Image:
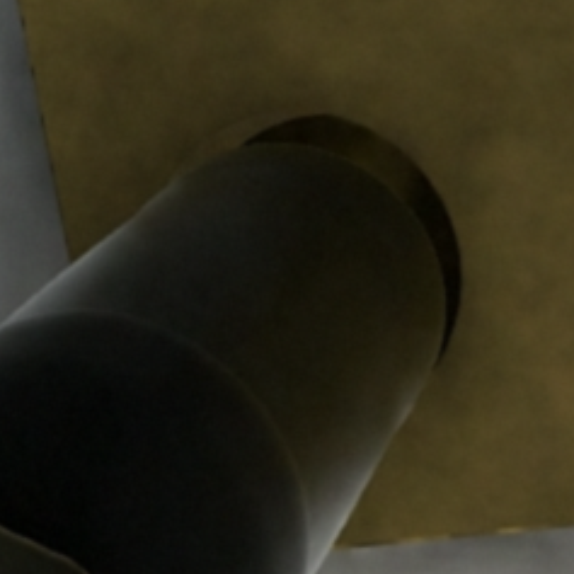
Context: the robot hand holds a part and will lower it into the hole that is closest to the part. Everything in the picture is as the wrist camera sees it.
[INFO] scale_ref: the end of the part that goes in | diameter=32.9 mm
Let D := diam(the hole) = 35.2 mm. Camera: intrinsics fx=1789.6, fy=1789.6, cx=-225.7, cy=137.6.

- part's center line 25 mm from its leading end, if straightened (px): [227, 305]
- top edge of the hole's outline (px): [296, 110]
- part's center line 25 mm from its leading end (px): [221, 369]
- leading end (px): [290, 287]
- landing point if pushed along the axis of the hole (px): [309, 282]

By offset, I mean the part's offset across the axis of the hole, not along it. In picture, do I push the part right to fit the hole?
No
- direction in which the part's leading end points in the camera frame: [0.50, -0.24, 0.83]

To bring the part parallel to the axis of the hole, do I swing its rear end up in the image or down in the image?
up
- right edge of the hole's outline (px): [466, 276]
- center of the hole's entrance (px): [296, 271]
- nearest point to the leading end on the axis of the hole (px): [277, 276]
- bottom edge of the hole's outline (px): [296, 431]

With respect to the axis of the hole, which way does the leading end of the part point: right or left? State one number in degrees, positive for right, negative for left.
1.7

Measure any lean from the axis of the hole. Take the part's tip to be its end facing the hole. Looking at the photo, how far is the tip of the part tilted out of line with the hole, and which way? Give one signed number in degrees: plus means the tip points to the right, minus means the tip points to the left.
1.7°

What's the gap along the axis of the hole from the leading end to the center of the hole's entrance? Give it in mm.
Can't tell exactly when looking along the axis: roughly 1 to 22 mm. A side view would help.

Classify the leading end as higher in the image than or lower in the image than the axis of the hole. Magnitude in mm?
1.2 mm lower

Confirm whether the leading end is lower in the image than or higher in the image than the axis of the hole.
lower
